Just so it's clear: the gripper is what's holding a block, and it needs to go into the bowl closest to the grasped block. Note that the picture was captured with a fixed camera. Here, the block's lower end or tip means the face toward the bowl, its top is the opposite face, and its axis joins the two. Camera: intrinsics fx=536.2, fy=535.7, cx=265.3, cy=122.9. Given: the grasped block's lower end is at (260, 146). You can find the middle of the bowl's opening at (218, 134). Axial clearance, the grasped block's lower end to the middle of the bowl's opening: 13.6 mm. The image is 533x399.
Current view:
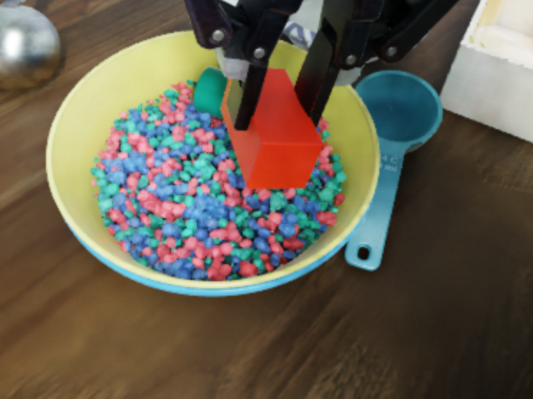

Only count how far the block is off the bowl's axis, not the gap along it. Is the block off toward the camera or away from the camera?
toward the camera
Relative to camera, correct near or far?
Far
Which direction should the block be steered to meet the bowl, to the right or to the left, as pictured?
It should be steered to the left.
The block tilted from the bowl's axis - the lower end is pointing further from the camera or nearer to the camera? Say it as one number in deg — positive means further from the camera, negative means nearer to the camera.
-10
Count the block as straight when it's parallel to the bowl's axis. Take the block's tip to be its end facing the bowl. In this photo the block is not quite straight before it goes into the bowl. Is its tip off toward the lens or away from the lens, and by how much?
Toward the lens, 10°
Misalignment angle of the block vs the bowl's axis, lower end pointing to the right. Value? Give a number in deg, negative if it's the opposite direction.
-12
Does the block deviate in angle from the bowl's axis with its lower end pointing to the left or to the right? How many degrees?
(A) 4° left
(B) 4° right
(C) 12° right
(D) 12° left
D
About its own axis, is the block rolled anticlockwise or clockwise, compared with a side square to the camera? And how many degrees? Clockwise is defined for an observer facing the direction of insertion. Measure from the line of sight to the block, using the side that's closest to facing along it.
27° anticlockwise
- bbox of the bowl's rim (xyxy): [53, 35, 374, 281]
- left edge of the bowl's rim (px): (58, 130)
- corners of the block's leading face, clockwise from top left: (219, 108), (271, 110), (305, 189), (246, 190)
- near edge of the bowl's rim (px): (210, 282)
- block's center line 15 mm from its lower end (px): (267, 123)
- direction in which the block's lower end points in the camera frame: [-0.25, 0.77, 0.59]
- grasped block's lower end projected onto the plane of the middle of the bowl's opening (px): (258, 163)
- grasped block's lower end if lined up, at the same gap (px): (218, 117)
